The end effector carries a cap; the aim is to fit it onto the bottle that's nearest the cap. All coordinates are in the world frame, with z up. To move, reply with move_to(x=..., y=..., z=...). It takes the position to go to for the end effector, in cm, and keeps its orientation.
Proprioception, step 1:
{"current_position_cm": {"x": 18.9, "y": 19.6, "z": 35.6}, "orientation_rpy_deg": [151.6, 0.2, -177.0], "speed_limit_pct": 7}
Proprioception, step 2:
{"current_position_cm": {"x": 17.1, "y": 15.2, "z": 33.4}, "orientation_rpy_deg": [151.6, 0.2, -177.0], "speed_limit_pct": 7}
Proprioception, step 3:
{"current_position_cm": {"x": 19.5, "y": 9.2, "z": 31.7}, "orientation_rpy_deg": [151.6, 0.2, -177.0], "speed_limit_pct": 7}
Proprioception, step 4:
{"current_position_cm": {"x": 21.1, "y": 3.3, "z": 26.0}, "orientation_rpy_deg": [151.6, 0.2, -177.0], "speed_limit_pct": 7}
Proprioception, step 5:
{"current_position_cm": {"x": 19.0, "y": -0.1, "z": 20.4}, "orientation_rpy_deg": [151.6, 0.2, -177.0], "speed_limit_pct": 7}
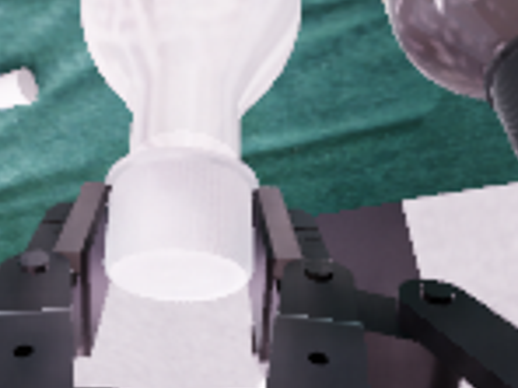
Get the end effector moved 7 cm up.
move_to(x=19.0, y=-0.1, z=27.4)
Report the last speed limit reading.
7%
